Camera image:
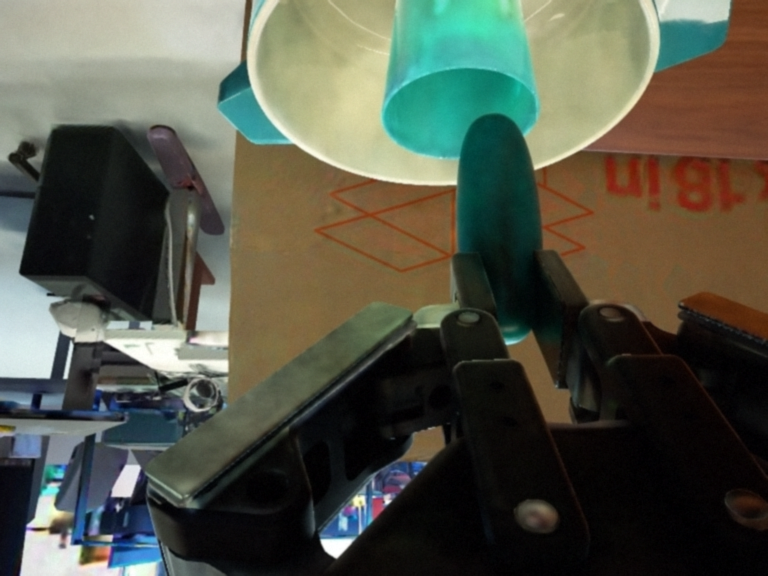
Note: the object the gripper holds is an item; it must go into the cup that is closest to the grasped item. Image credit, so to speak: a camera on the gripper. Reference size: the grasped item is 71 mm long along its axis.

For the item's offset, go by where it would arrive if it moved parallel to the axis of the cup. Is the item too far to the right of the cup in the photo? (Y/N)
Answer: Y
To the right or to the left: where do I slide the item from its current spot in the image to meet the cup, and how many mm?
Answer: To the left, 9.8 mm
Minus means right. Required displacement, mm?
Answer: 9.8 mm
